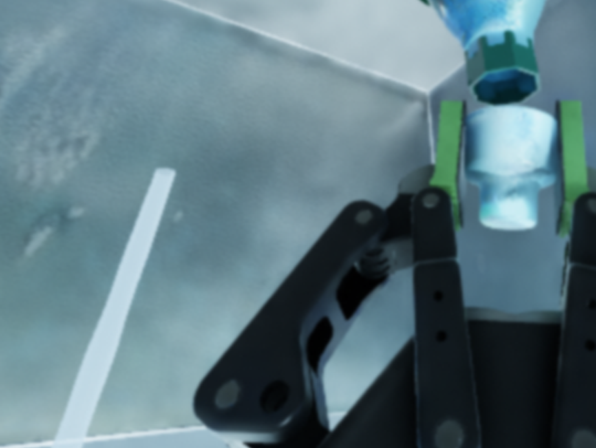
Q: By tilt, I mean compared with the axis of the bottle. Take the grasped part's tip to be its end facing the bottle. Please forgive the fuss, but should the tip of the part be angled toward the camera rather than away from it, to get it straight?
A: No
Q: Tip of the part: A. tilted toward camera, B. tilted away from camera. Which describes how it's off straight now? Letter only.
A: A
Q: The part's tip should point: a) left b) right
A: a
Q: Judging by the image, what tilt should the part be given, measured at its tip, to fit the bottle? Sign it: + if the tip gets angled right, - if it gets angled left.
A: -10°
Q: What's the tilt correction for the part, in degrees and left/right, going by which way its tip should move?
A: 10° left
